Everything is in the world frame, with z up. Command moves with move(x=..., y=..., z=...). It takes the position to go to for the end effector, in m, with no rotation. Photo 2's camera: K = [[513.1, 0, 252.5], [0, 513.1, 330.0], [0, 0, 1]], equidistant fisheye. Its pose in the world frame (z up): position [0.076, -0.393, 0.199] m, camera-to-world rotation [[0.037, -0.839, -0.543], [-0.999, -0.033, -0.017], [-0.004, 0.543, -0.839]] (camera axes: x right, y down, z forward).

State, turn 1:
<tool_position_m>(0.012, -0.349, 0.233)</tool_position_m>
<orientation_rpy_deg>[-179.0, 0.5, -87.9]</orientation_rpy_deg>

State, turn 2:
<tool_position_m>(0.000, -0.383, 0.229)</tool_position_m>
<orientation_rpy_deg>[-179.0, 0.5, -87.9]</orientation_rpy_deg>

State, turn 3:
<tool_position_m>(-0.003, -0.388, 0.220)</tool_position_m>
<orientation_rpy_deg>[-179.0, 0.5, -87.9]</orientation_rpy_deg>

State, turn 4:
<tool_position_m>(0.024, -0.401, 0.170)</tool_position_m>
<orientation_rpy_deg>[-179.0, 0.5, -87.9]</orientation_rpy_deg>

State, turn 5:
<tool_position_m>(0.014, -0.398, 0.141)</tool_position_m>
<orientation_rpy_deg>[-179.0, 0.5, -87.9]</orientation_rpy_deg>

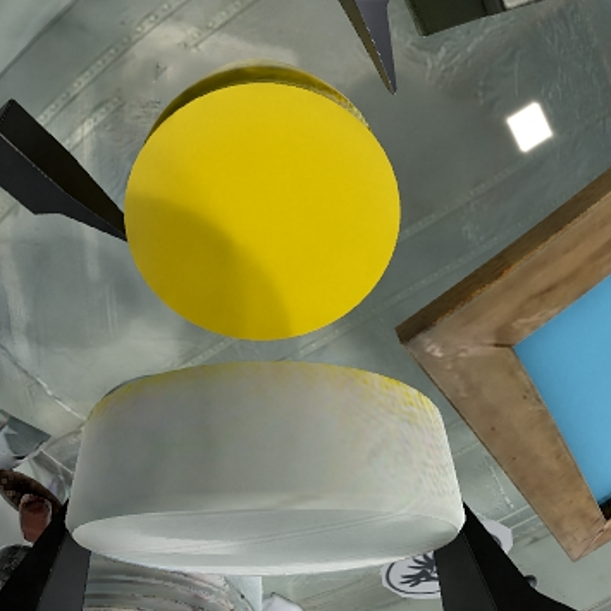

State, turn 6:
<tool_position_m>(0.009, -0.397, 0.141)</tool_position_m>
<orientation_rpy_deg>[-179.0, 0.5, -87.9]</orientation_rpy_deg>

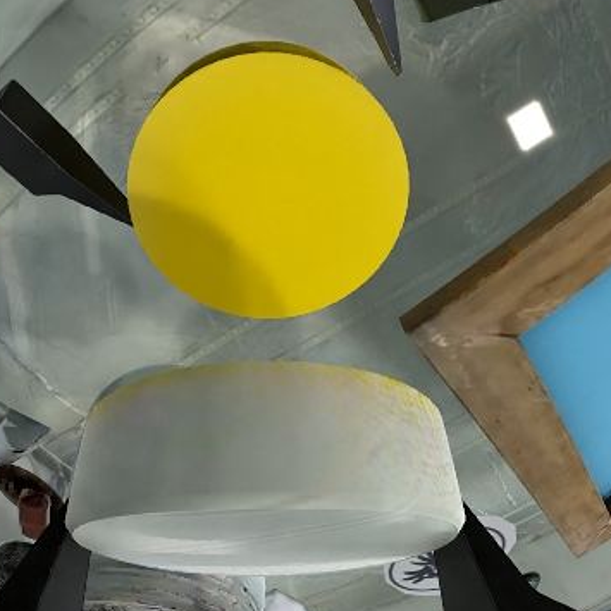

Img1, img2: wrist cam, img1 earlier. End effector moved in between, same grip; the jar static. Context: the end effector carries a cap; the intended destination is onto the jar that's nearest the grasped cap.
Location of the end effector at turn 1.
(0.012, -0.349, 0.233)
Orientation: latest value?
[-179.0, 0.5, -87.9]
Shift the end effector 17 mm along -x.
move(x=-0.008, y=-0.397, z=0.141)
